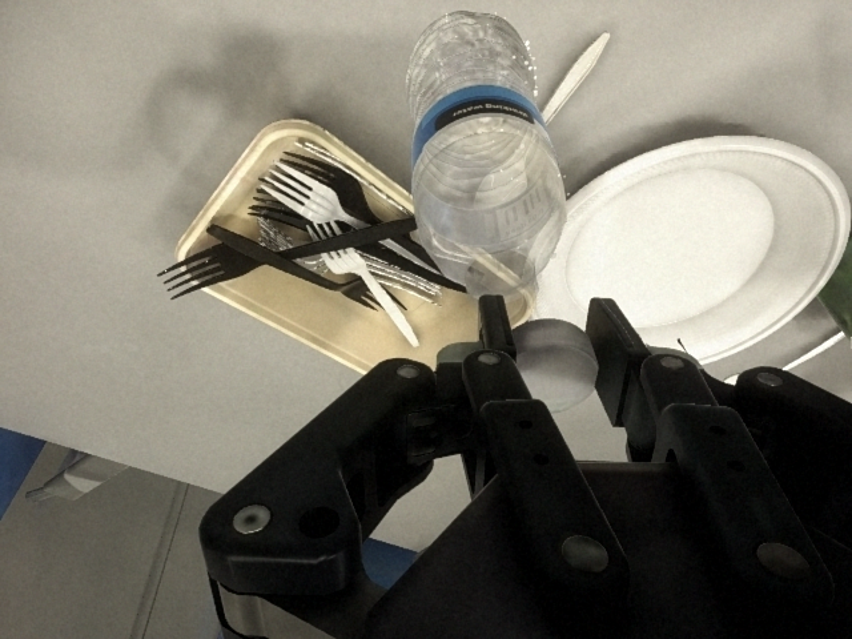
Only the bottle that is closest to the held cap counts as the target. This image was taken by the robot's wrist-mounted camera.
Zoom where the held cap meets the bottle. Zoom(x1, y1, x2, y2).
zoom(400, 210, 630, 440)
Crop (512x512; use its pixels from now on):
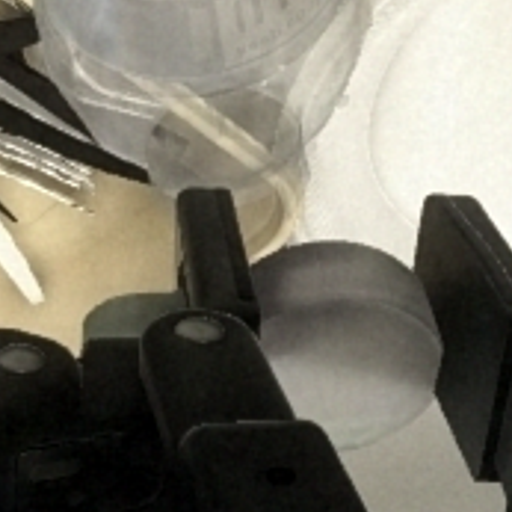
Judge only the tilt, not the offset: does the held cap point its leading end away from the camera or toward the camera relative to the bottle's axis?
away
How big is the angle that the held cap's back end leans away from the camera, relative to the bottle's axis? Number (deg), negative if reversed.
-5.8
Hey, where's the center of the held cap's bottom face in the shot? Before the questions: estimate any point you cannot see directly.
[317, 319]
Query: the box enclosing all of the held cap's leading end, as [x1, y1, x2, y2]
[209, 236, 427, 393]
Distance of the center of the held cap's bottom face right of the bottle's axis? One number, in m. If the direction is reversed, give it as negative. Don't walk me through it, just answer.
0.009
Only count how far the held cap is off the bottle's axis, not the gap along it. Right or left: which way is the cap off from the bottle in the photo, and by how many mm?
Right, 9 mm
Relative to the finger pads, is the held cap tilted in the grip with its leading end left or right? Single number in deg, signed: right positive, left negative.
-1.4
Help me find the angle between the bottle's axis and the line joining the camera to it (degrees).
43.9
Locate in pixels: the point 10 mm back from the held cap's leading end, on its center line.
[328, 371]
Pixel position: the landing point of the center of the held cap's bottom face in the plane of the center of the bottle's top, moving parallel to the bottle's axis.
[289, 186]
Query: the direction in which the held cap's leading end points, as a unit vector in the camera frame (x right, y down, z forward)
[0.01, -0.64, 0.77]
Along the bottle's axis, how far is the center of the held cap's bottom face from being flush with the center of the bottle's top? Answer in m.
0.027 m
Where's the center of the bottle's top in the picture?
[229, 189]
